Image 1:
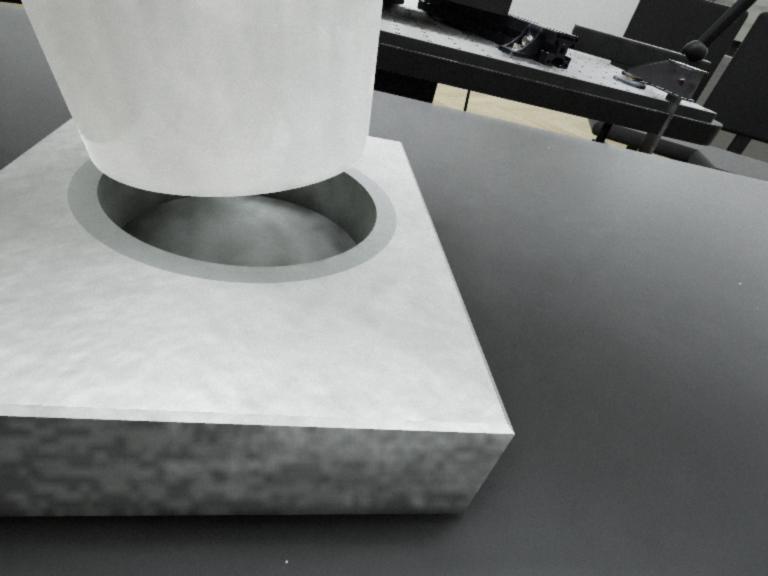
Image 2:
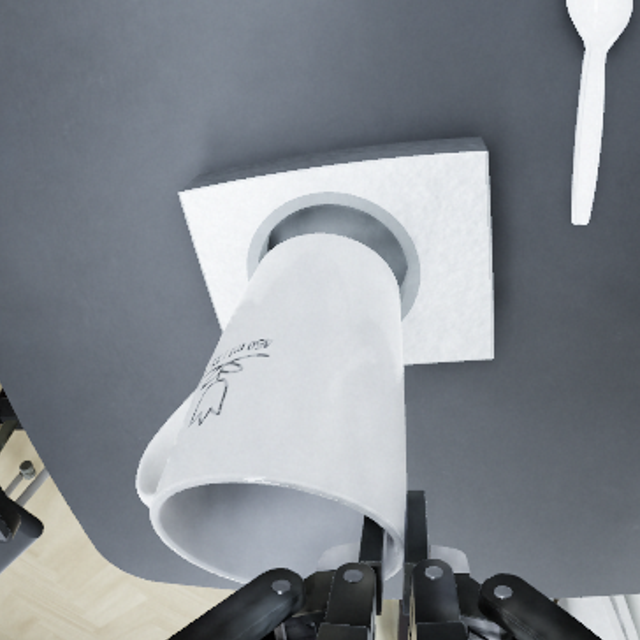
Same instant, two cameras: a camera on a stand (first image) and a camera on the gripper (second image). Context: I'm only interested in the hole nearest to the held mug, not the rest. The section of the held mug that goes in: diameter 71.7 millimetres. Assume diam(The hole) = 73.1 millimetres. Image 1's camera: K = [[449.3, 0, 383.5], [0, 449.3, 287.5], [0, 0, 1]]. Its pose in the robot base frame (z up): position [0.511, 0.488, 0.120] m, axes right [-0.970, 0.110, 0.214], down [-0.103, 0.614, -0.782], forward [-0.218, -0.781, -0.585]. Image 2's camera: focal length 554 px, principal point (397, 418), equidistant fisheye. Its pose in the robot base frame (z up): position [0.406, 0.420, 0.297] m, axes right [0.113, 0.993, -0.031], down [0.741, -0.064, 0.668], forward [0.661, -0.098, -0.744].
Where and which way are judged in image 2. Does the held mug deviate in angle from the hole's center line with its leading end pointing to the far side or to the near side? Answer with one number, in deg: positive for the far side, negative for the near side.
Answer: -9

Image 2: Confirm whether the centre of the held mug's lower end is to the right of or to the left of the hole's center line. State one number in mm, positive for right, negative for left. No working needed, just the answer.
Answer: -0.3

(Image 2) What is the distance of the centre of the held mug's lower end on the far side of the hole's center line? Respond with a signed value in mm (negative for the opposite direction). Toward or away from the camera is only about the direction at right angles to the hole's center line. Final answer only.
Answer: 4.0

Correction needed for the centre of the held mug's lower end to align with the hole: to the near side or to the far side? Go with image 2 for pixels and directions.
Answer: Near side
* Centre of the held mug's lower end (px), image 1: (238, 144)
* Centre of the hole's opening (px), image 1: (249, 190)
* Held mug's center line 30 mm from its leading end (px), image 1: (220, 13)
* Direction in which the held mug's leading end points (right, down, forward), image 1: [-0.05, 0.81, 0.59]
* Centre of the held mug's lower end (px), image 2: (326, 293)
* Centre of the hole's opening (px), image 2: (332, 274)
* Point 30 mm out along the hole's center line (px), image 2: (323, 306)
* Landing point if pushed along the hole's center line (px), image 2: (329, 281)
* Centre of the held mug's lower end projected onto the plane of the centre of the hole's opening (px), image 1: (237, 185)

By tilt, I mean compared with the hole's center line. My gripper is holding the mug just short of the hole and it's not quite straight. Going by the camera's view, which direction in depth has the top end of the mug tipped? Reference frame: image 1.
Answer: Away from the camera
